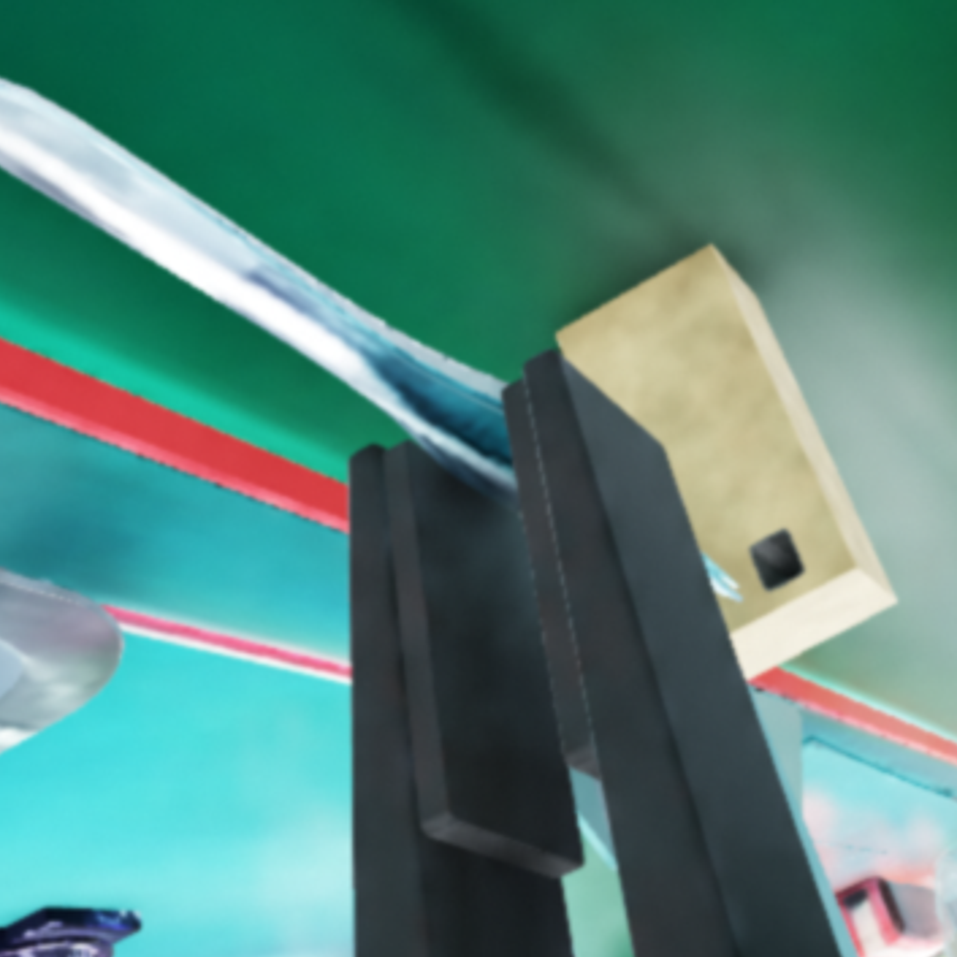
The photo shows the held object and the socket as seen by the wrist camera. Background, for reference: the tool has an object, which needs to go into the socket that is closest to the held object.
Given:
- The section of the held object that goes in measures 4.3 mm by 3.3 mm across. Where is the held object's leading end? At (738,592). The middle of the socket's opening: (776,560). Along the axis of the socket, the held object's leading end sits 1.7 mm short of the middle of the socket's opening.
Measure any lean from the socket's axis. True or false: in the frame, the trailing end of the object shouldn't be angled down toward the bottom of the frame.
False
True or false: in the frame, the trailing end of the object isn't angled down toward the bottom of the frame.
True
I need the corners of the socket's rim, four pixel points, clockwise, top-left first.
(749,548), (785,529), (804,571), (767,591)
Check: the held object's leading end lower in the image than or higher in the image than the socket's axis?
lower
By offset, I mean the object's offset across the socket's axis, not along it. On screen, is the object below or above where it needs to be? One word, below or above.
below
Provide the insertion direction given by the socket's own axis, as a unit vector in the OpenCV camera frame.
[0.36, 0.41, 0.84]
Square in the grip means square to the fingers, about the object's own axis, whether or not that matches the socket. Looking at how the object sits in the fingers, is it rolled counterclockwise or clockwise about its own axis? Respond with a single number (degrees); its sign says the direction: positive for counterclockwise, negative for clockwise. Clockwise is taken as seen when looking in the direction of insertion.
1
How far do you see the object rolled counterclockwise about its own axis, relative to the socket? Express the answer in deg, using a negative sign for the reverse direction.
-2
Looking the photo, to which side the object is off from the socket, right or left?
Left
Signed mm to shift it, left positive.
-5.3 mm
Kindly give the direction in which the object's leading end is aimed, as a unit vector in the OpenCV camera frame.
[0.42, 0.44, 0.80]
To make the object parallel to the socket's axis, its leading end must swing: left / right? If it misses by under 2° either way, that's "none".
left
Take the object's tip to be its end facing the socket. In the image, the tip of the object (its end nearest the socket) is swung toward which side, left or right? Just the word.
right
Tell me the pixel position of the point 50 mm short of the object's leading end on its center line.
(550,471)
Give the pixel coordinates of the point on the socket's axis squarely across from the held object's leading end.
(772,556)
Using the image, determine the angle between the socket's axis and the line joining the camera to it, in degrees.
25°
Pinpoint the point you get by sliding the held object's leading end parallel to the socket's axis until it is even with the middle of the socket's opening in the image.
(742,595)
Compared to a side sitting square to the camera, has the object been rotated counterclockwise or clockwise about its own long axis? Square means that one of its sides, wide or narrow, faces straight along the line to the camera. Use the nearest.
clockwise
